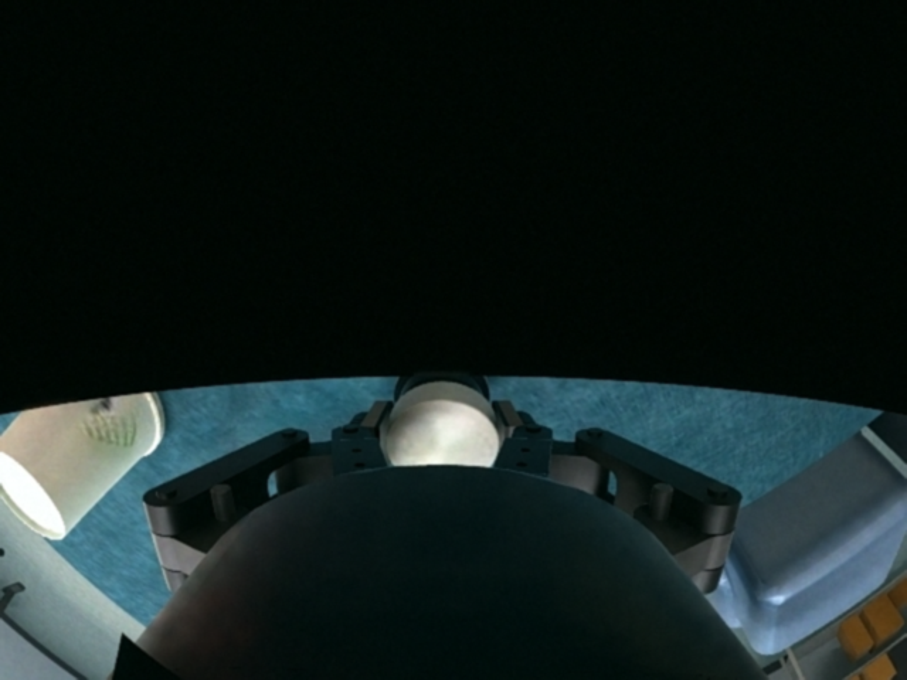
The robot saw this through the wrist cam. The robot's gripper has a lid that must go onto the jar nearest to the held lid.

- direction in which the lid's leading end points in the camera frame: [-0.02, -0.44, 0.90]
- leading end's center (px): x=442, y=426
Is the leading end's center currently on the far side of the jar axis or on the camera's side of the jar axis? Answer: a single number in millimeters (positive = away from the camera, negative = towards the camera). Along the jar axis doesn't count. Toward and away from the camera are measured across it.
-2
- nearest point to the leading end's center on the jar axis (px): x=441, y=430
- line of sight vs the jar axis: 35 degrees
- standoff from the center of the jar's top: 9 mm
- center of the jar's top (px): x=441, y=417
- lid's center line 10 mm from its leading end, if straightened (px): x=442, y=443
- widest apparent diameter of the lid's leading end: 107 px
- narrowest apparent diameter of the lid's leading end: 85 px
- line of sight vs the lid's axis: 37 degrees
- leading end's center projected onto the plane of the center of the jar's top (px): x=442, y=413
